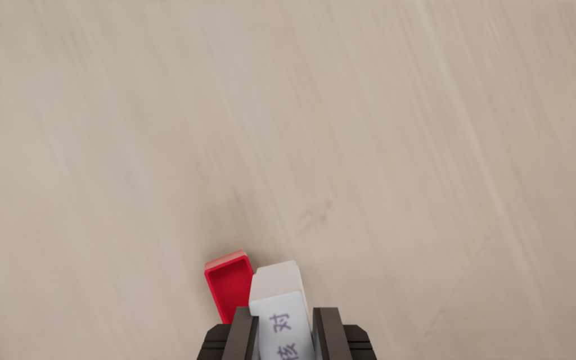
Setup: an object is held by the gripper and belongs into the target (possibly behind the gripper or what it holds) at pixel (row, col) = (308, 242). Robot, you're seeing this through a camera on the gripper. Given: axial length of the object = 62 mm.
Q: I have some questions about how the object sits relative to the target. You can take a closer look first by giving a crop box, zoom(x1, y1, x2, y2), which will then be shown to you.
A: zoom(160, 80, 440, 360)
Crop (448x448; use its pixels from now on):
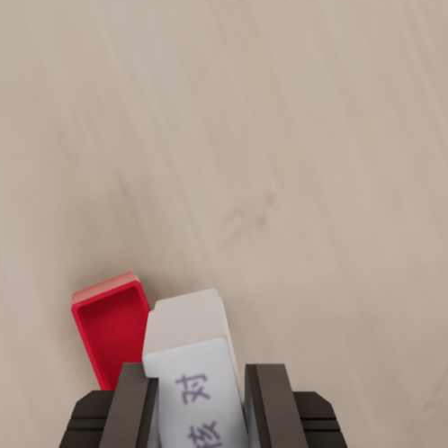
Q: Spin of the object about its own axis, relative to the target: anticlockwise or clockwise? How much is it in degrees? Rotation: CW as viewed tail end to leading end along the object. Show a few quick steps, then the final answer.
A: Across its leading end, its midline runs from x=170, y=372 to x=232, y=358
Matched to the target, that would run from x=171, y=377 to x=231, y=354
So it's rolled about 8° clockwise
Final answer: 8° clockwise
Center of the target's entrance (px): x=131, y=364
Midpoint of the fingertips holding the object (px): x=204, y=433
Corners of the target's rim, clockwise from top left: x=74, y=308, x=136, y=283, x=188, y=420, x=126, y=446
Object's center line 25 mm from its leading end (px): x=202, y=391
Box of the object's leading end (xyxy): [154, 287, 248, 444]
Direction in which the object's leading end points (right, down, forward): [-0.01, 0.03, 1.00]
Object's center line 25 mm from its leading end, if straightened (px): x=217, y=391
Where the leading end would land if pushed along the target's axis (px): x=199, y=362
